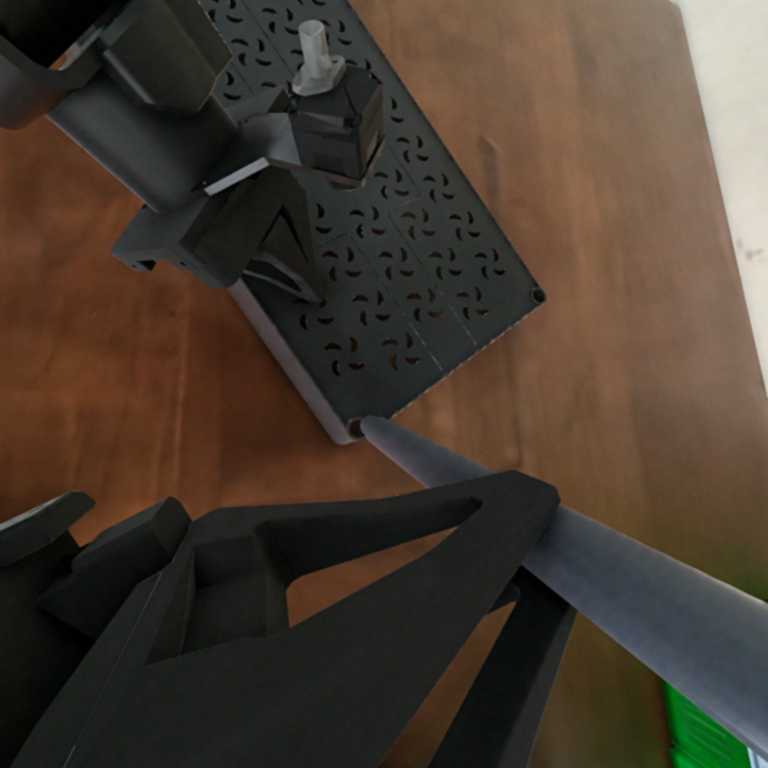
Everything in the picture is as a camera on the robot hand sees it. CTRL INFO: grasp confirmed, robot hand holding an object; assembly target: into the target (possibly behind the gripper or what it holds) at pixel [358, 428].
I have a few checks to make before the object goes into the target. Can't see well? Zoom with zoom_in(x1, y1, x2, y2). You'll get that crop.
zoom_in(300, 370, 400, 470)
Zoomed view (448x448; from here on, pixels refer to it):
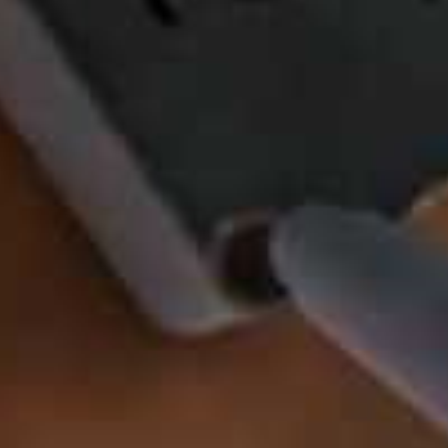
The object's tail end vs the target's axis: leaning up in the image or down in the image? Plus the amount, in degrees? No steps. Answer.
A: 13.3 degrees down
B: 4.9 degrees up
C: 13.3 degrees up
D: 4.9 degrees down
A
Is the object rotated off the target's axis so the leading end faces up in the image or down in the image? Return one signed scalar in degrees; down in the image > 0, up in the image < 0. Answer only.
-13.3
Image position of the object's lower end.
(313, 248)
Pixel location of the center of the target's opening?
(262, 263)
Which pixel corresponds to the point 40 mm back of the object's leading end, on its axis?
(403, 305)
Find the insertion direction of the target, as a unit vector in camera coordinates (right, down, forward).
[-0.30, 0.18, 0.94]
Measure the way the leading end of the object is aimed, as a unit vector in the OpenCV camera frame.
[-0.29, -0.05, 0.95]
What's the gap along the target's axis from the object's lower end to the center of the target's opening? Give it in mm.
Unclear when looking along the axis: about 14 to 41 mm. A look from the side would settle it.
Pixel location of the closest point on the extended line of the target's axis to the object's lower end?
(313, 249)
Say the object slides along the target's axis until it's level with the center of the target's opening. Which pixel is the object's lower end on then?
(262, 262)
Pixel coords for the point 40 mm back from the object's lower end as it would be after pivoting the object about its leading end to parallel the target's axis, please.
(406, 224)
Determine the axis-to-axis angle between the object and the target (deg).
13.3 degrees
